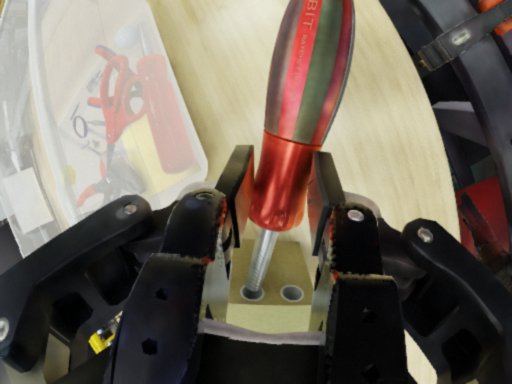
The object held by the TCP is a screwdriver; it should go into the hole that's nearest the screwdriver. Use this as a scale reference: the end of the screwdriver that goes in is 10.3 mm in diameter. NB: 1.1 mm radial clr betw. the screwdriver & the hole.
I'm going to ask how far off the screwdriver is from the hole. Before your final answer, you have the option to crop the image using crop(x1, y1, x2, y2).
crop(200, 230, 300, 330)
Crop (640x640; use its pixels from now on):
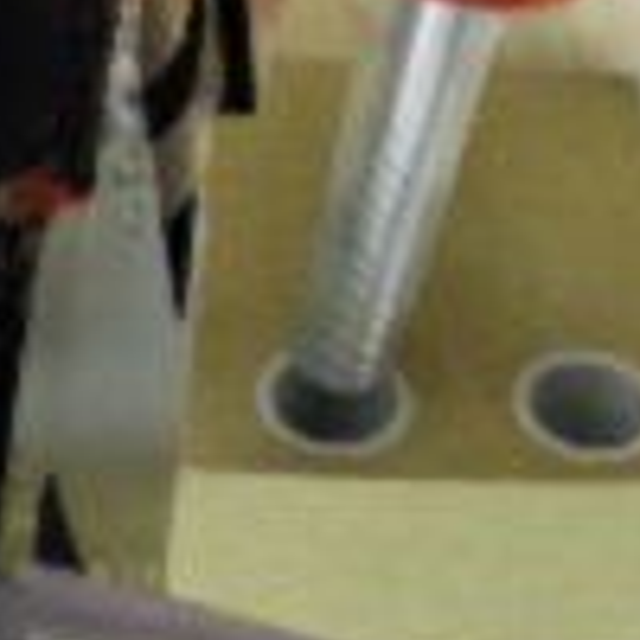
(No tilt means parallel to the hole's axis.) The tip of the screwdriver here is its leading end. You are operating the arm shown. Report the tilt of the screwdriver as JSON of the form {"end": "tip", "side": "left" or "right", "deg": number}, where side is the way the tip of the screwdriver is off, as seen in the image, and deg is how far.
{"end": "tip", "side": "left", "deg": 6}
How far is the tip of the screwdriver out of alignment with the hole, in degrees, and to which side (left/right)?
6 degrees, left
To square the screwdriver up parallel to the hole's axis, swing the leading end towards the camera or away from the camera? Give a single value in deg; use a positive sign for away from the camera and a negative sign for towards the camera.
-3
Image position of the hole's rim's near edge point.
(328, 443)
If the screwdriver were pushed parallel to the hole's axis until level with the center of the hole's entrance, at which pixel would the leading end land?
(336, 385)
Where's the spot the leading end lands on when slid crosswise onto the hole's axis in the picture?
(338, 367)
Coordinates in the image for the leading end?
(340, 355)
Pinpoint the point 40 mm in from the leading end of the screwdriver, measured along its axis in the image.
(432, 26)
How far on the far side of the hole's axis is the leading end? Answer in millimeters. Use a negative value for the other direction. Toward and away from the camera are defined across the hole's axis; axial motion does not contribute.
+1.6
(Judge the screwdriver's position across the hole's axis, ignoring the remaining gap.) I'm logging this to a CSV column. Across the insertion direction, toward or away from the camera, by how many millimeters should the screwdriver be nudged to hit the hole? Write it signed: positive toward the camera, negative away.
1.6
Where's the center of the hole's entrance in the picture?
(334, 397)
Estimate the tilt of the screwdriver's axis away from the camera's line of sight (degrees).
43 deg
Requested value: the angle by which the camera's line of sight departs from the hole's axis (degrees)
44 deg
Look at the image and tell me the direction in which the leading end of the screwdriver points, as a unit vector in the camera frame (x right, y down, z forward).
[-0.19, 0.88, 0.43]
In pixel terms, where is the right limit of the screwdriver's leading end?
(392, 365)
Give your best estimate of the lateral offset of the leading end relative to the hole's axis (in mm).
1.6 mm
